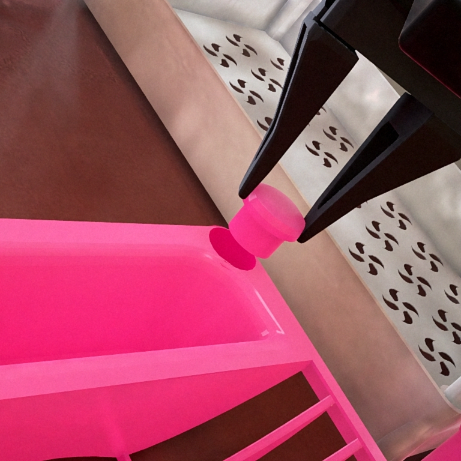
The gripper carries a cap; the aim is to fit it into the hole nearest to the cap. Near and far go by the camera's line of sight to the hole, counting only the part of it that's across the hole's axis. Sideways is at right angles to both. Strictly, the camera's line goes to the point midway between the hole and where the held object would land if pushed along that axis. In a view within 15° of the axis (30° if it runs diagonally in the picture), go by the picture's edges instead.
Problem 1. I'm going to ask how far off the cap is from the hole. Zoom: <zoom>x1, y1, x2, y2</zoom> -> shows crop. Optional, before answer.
<zoom>170, 180, 300, 310</zoom>
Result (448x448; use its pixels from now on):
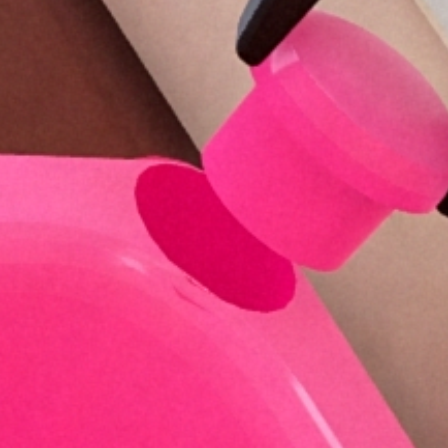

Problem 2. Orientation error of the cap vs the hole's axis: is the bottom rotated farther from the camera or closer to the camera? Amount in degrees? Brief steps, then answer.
If it were straight, the cap would be seen about 61° from end-on
It's seen about 67° from end-on
Its back end leans 67 - 61 = 6° farther from the camera, so its bottom points closer to the camera
=> 6 deg closer

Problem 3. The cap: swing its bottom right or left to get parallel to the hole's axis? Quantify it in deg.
0 deg
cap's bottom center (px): (274, 204)
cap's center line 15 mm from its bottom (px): (351, 117)
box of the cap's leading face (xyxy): [202, 139, 345, 271]
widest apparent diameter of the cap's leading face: 183 px
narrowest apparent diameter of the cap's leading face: 71 px
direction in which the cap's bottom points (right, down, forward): [-0.60, 0.69, 0.40]
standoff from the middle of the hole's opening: 8.7 mm
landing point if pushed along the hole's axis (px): (233, 251)
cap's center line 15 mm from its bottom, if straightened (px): (347, 121)
